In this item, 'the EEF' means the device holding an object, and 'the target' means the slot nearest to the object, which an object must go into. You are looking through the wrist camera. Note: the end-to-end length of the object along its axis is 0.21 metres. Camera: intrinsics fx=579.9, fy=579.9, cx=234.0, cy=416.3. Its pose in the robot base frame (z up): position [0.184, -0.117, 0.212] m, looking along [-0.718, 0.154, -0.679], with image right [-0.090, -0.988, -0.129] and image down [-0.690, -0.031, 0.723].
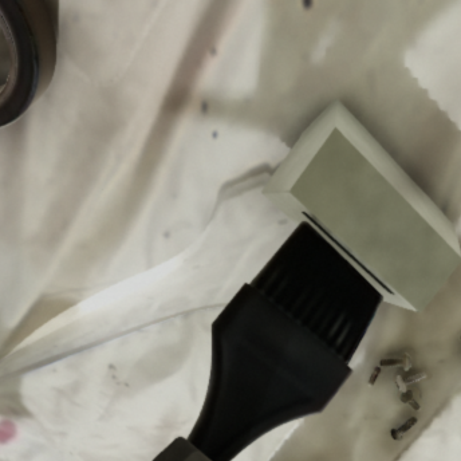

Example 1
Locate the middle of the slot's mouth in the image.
(349, 254)
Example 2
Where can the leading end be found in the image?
(346, 260)
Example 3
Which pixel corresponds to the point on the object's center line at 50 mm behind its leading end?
(260, 377)
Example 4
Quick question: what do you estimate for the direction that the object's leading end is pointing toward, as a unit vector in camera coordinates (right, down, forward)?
[0.59, -0.81, 0.00]
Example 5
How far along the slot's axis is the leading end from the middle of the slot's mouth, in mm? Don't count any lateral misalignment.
2.0 mm
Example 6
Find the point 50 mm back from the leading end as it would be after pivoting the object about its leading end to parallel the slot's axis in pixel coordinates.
(258, 376)
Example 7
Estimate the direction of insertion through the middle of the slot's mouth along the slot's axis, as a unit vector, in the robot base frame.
[0.58, -0.58, -0.57]
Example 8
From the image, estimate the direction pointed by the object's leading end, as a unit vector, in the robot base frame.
[0.51, -0.56, -0.66]
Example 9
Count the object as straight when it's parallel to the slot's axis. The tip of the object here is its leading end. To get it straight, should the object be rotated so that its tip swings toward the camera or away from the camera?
Toward the camera
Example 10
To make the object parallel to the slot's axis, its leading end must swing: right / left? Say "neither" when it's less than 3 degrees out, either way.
neither
